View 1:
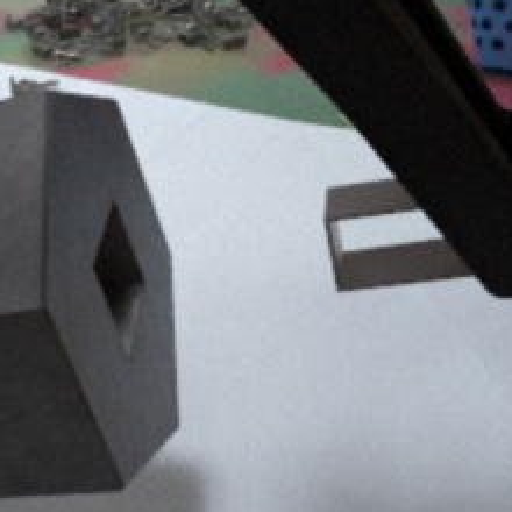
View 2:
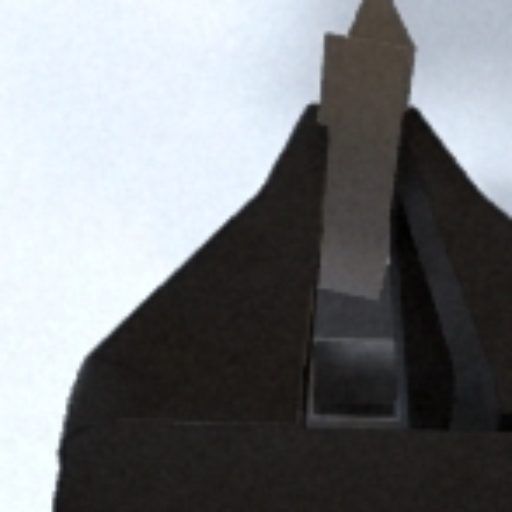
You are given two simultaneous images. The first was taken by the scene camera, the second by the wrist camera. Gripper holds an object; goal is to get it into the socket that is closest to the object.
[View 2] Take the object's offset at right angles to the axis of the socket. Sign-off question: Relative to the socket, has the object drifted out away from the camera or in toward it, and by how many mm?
Out away from the camera, 1.6 mm

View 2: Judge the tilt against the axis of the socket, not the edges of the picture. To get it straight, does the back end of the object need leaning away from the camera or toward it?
Toward the camera

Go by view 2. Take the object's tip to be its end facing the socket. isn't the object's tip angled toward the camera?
yes

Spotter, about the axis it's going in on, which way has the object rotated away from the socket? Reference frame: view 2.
Clockwise

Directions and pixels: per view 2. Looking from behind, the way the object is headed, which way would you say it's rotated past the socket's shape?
Clockwise.

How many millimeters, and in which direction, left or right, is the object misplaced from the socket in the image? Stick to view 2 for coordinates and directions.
4.3 mm, left

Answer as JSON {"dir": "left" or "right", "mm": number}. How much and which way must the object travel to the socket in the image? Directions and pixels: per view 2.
{"dir": "right", "mm": 4.3}

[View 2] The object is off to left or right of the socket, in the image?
Left
